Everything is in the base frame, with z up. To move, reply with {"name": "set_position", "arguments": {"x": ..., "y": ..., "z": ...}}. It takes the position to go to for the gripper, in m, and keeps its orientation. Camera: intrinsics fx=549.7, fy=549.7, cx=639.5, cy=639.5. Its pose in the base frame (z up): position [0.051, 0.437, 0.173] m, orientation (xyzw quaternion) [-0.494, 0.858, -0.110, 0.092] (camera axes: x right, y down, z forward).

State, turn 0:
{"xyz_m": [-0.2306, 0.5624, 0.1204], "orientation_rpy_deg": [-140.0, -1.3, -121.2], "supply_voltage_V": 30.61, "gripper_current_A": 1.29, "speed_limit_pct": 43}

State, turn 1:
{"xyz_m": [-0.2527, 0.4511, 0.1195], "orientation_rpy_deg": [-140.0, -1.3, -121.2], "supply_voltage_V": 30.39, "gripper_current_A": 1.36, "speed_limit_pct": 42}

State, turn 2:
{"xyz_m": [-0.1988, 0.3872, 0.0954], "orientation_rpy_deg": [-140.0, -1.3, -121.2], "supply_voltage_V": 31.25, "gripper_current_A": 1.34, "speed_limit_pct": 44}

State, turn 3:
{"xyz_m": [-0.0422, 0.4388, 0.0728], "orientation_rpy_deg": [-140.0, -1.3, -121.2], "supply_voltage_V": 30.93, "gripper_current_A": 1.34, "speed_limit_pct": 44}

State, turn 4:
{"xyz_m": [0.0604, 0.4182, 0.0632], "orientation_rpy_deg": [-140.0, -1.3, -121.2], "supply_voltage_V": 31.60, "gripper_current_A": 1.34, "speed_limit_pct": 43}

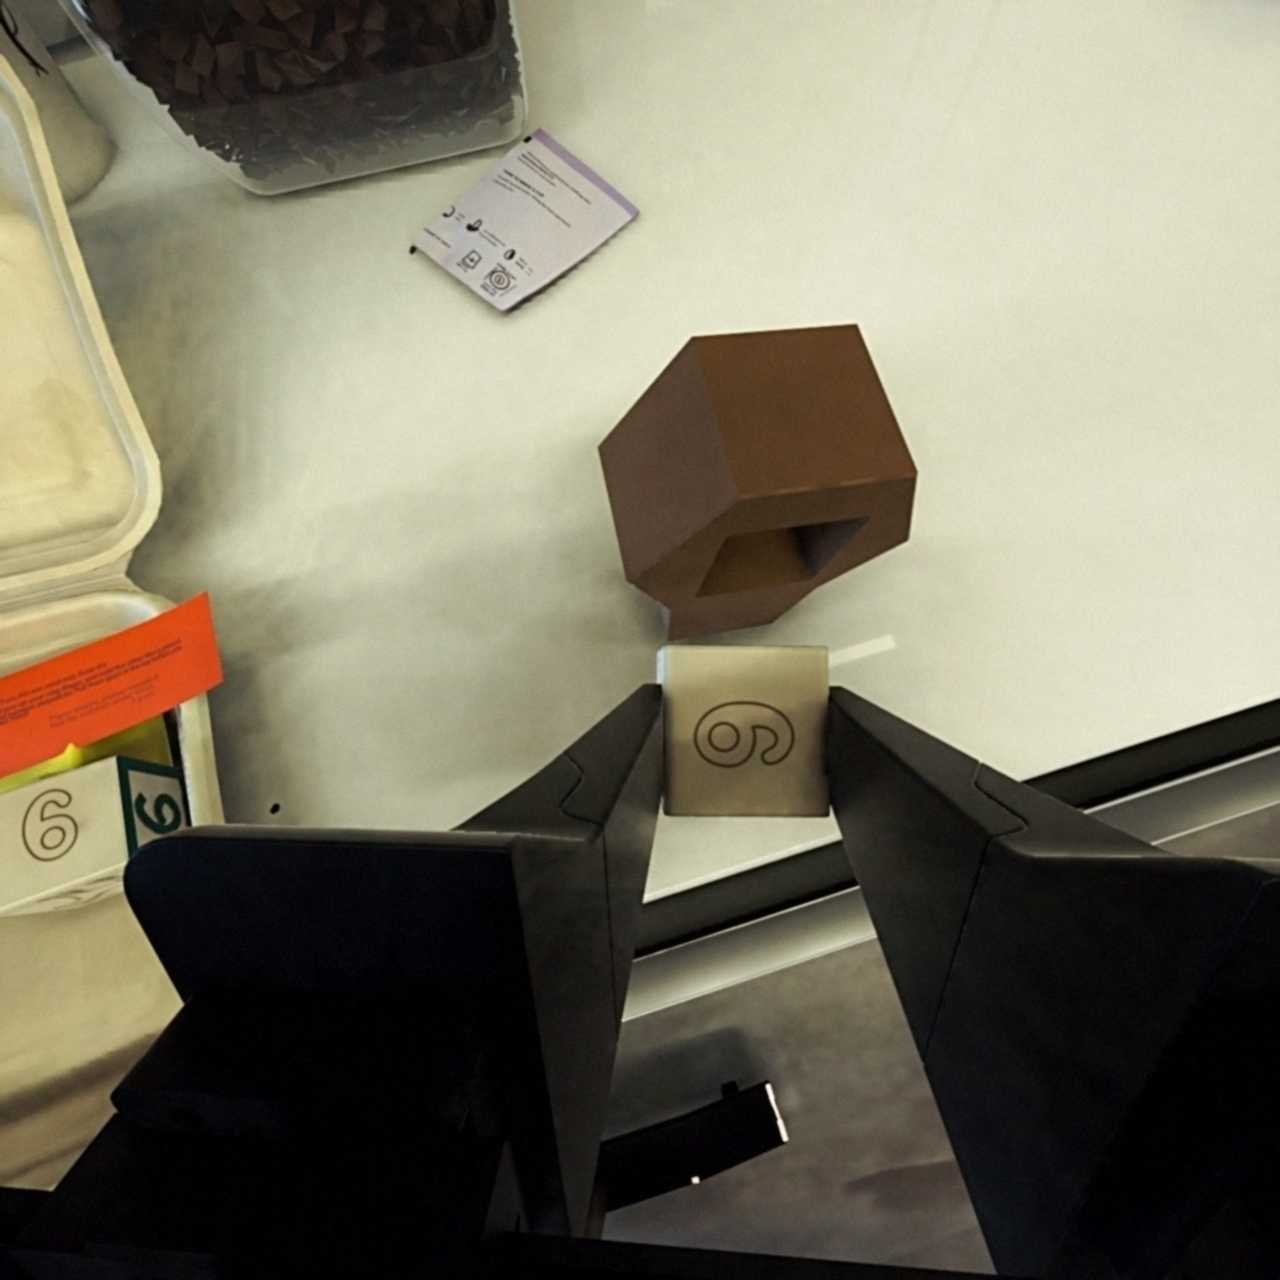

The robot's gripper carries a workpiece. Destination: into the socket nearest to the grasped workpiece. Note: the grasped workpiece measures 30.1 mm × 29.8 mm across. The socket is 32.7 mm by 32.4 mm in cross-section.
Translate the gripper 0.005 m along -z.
{"name": "set_position", "arguments": {"x": 0.0604, "y": 0.4182, "z": 0.0582}}
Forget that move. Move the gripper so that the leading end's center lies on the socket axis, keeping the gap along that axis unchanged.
{"name": "set_position", "arguments": {"x": 0.0554, "y": 0.4027, "z": 0.0546}}
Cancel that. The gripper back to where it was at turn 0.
{"name": "set_position", "arguments": {"x": -0.2306, "y": 0.5624, "z": 0.1204}}
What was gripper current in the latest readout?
1.34 A
